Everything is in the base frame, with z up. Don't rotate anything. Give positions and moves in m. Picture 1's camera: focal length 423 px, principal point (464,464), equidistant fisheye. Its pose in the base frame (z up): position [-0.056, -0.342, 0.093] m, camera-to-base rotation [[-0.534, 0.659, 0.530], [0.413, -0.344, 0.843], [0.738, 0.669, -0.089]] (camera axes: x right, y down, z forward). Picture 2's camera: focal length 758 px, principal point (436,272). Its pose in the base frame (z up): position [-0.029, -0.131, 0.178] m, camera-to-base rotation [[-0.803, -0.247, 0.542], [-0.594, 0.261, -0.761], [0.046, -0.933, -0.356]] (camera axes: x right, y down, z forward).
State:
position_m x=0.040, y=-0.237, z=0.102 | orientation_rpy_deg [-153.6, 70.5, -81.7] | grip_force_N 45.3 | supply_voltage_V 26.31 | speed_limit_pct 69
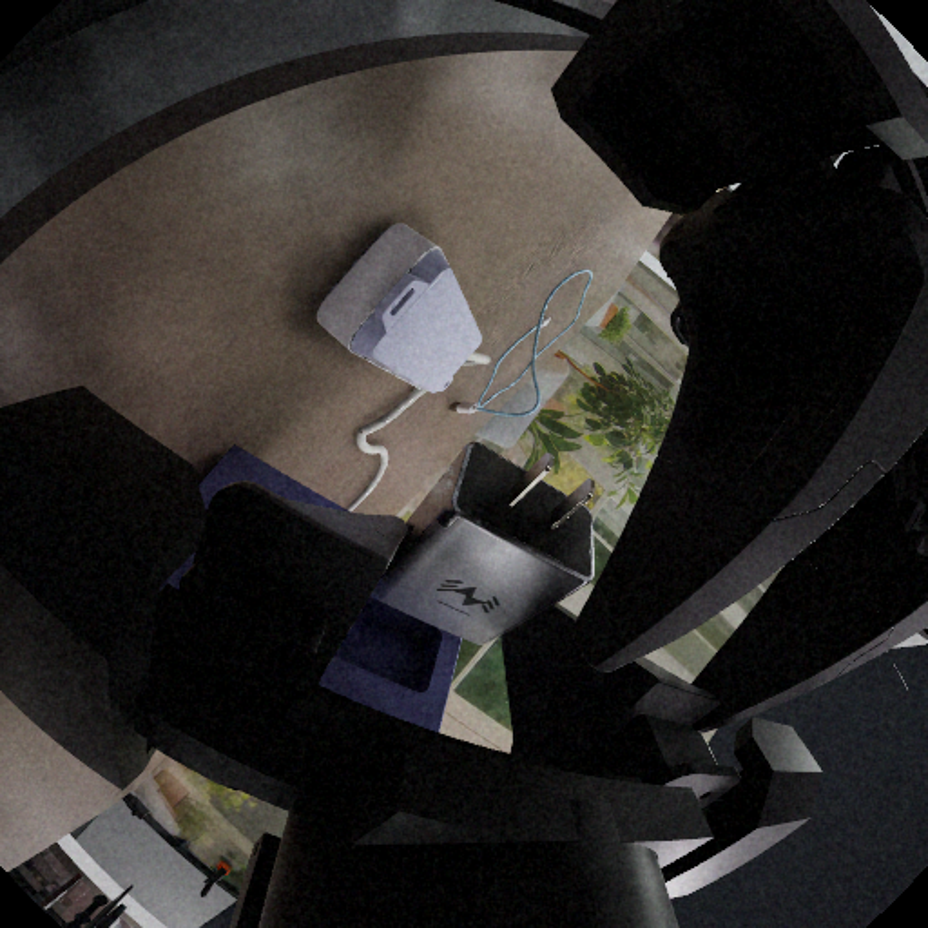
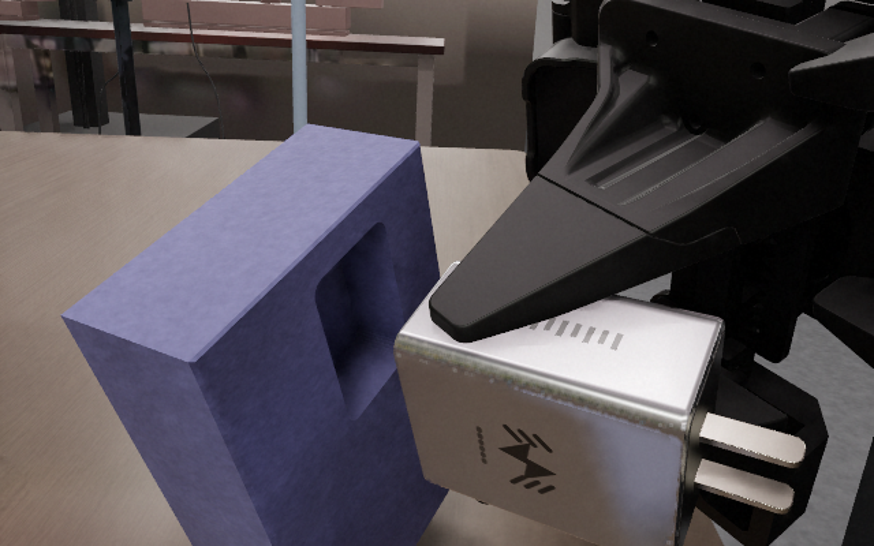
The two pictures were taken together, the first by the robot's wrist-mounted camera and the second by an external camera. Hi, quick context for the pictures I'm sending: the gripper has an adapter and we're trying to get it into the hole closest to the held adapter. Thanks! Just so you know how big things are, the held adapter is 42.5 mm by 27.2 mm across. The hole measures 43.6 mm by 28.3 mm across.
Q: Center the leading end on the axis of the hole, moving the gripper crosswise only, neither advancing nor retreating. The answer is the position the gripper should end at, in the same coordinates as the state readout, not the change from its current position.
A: x=0.042, y=-0.251, z=0.100
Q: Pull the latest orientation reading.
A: [-153.6, 70.5, -81.7]
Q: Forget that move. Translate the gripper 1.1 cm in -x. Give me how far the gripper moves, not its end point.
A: x=-0.011, y=0.000, z=0.000
